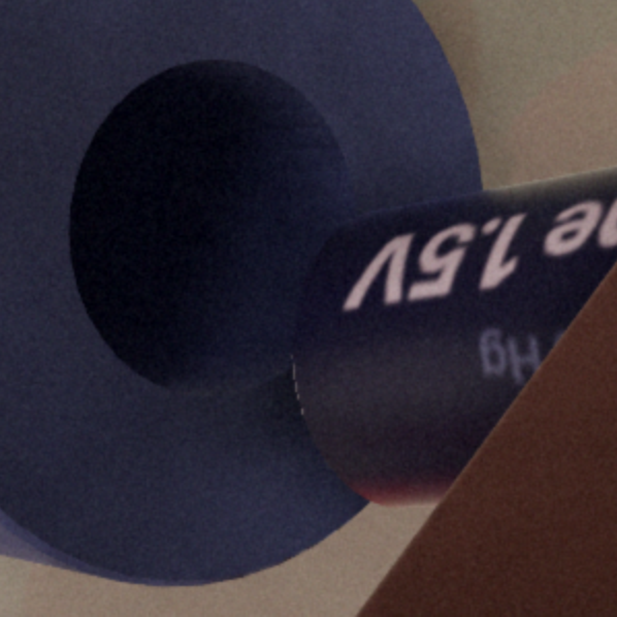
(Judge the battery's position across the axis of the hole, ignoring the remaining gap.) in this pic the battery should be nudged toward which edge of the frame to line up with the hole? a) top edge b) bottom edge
a
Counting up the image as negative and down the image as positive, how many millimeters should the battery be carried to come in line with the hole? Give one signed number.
-6.1 mm
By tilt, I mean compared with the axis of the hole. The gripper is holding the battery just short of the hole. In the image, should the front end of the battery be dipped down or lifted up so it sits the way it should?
up
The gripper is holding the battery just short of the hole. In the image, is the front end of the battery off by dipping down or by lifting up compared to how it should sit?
down
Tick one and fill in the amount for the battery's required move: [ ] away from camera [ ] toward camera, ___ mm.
Toward camera, 4.8 mm
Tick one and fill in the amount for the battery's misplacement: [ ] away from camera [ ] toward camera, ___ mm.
Away from camera, 4.8 mm
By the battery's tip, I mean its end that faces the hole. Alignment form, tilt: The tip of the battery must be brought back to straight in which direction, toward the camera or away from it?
The tip must be brought back 9° away from the camera.
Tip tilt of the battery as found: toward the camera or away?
As found, the tip is tilted 9° toward the camera.
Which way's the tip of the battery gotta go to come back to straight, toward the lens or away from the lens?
Away
